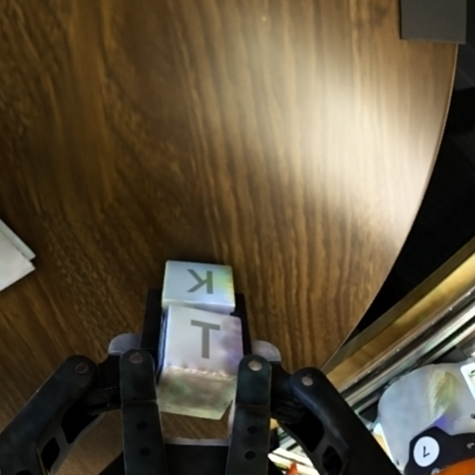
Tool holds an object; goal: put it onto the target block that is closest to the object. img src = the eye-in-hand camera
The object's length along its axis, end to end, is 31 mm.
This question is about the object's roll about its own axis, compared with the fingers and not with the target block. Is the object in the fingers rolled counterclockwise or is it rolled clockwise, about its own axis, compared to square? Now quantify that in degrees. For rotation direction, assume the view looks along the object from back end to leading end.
clockwise, 11°
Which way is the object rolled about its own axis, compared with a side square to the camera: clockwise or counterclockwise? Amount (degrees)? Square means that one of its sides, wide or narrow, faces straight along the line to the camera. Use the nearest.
clockwise, 14°
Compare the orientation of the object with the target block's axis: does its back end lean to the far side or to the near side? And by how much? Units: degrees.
far side, 4°
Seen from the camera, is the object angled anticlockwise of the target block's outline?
No
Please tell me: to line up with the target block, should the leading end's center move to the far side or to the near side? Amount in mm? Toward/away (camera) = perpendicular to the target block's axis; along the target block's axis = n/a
0 mm
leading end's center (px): (195, 333)
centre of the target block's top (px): (195, 329)
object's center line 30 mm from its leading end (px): (194, 394)
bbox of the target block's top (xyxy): [159, 299, 235, 355]
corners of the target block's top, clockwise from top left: (161, 299), (235, 305), (226, 355), (159, 350)
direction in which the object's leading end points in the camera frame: [-0.01, -0.72, 0.70]
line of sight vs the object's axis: 48°
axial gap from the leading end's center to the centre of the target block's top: 3 mm
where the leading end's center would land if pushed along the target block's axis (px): (195, 328)
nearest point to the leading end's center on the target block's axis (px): (195, 334)
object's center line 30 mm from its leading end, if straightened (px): (194, 390)
